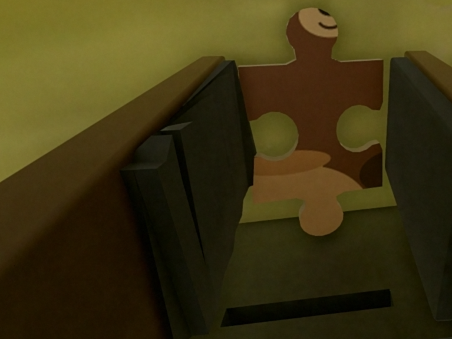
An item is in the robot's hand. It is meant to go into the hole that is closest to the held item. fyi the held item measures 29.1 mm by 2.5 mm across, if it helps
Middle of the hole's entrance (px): [308, 307]
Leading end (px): [321, 232]
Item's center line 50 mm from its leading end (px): [310, 7]
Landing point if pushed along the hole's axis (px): [322, 238]
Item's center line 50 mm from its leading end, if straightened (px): [292, 8]
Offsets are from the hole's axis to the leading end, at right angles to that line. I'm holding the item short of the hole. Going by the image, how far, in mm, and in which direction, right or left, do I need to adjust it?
4.9 mm, left
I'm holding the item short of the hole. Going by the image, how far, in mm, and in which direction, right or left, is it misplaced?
4.9 mm, right
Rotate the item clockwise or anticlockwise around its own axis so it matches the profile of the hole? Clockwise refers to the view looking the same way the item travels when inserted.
Clockwise
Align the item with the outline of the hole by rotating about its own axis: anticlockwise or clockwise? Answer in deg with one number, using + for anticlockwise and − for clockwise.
-10.1
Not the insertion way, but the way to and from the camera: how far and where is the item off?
18.8 mm too far from the camera
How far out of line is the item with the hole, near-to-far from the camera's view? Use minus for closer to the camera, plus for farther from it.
+18.8 mm
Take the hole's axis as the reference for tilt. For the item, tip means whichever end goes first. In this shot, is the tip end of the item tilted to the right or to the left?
It's tilted to the left.
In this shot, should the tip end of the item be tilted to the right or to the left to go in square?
It should be tilted to the right.
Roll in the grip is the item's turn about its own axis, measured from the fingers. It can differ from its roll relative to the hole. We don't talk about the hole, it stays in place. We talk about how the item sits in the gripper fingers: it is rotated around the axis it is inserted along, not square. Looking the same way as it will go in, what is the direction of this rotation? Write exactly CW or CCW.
CCW
